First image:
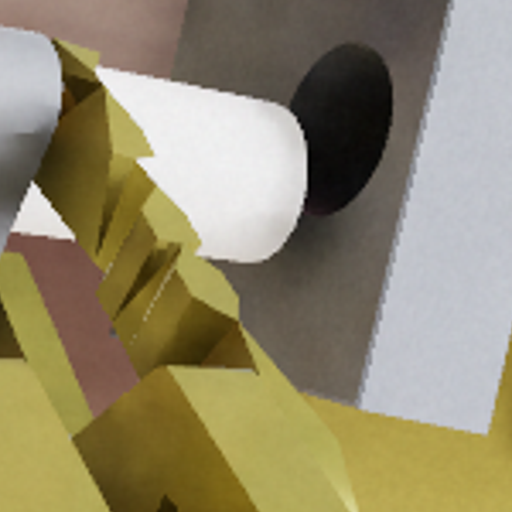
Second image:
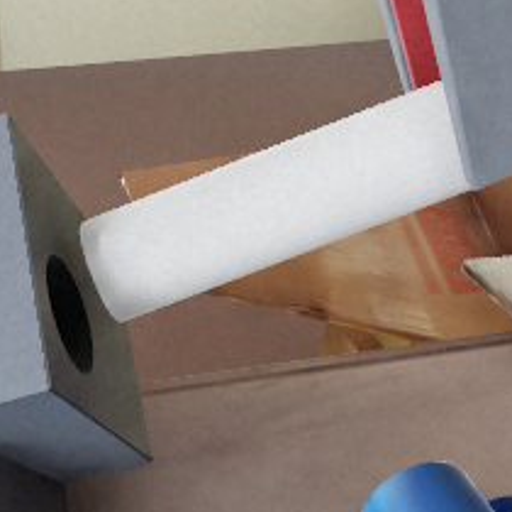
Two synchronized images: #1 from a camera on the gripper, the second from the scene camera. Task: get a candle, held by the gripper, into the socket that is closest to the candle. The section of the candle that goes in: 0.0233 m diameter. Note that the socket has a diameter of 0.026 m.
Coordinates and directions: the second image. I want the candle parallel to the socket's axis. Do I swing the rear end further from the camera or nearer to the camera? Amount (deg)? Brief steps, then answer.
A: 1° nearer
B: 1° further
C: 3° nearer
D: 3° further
If it were straight, the candle would be seen about 77° from end-on
It's seen about 80° from end-on
Its rear end leans 80 - 77 = 3° further from the camera, so its leading end points nearer to the camera
So: C
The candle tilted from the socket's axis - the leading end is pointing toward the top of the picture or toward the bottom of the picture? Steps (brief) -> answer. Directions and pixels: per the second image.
Leading end at [99, 273]
50 mm back along its center line: [313, 191]
If it were straight, that would be at [319, 210]
The difference has a component of 20.4 px toward the top of the picture
At about 4.75 px/mm, that's 20.4 / 4.75 = 4.3 mm
Its rear end leans asin(4.3 / 50) = 5° that way, so its leading end points toward the bottom of the picture
So: down
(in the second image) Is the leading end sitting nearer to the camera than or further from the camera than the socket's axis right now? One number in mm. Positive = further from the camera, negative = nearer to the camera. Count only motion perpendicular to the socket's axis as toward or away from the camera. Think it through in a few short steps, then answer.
The second image: leading end at [99, 273], socket at [71, 314]
The first image: leading end at [263, 183], socket at [333, 129]
Let g be the gap along the axis, d the offset away from the second image's camera, and s the offset downward in the second image
s ≈ -6.7 mm
In the second image it looks 8.6 mm out along the axis: 0.96 g + 0.27 d + 0.01 s = 8.6
In the first image it looks 10.6 mm across the axis (down is positive): 0.58 d - 0.82 s = 10.6
Solving: g = 6.6 mm, d = 8.8 mm
So: +8.8
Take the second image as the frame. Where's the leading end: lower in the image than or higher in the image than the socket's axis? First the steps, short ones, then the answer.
Leading end at [99, 273], socket at [71, 314]
Gap along the axis ≈ 6.5 mm
Pushed straight in, it lands at [72, 281]
Its miss has a component of 31.4 px toward the top of the picture
Scale that way ≈ 4.66 px/mm
Offset = 31.4 / 4.66 = 6.7 mm
So: higher
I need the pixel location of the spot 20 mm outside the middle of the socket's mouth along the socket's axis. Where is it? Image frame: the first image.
[222, 92]
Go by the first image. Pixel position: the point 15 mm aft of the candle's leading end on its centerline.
[175, 168]
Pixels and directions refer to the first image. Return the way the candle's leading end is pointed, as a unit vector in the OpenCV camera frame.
[0.80, 0.09, 0.59]
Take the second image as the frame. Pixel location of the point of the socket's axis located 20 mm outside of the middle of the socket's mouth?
[160, 289]
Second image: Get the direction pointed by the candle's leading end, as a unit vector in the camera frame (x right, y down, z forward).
[-0.94, 0.34, 0.10]
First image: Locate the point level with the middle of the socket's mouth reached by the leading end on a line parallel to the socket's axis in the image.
[298, 193]
